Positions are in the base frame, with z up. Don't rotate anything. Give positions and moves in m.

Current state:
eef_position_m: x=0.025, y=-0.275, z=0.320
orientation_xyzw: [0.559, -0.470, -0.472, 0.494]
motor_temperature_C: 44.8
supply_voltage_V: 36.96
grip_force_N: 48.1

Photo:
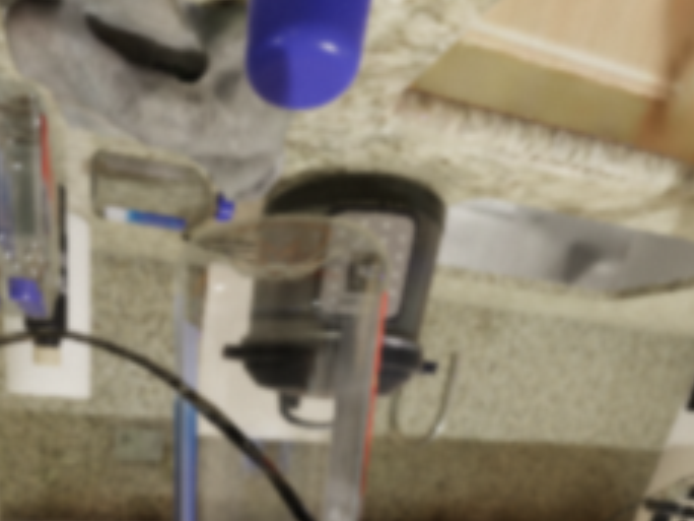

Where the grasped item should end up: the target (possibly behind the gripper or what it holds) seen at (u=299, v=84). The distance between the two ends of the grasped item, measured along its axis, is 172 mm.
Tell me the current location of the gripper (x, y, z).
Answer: x=0.025, y=-0.275, z=0.320
